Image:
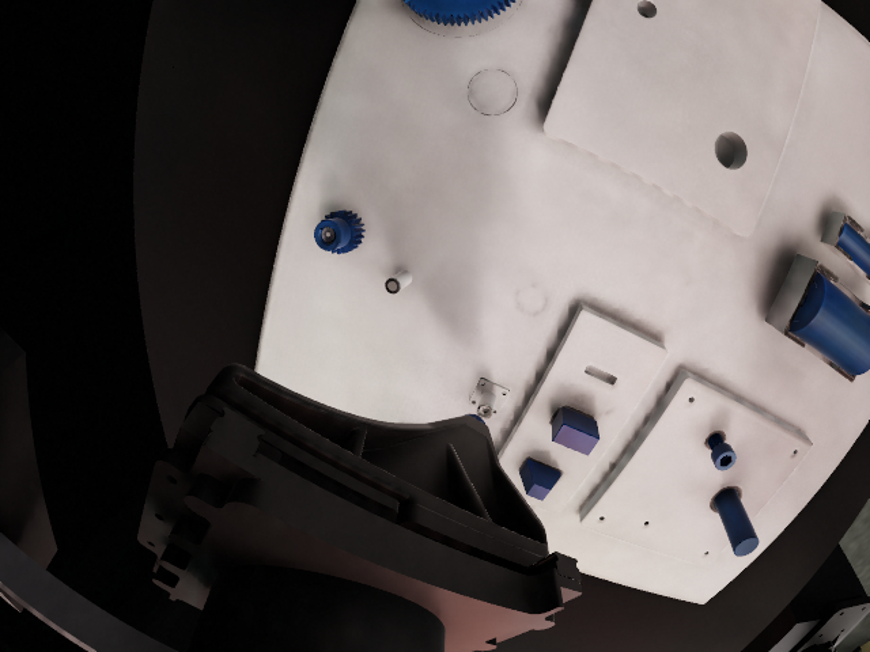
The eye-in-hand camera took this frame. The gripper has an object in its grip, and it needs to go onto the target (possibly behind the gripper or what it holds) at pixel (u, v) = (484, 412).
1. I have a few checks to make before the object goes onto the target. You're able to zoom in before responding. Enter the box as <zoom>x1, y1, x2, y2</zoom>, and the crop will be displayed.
<zoom>400, 350, 540, 490</zoom>
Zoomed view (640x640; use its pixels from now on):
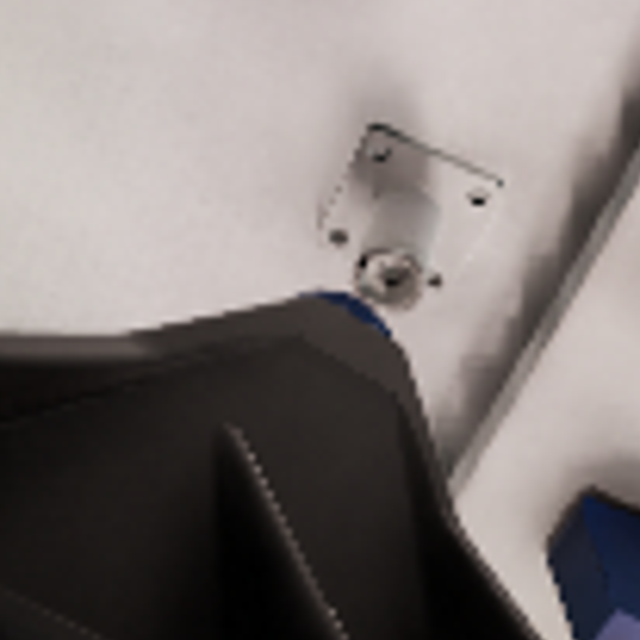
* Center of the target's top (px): (389, 283)
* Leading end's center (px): (332, 352)
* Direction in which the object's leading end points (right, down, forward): [0.40, -0.17, 0.90]
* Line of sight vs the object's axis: 30.2 deg
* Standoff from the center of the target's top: 17.8 mm
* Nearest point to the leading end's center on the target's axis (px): (364, 370)
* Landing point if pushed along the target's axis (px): (359, 266)
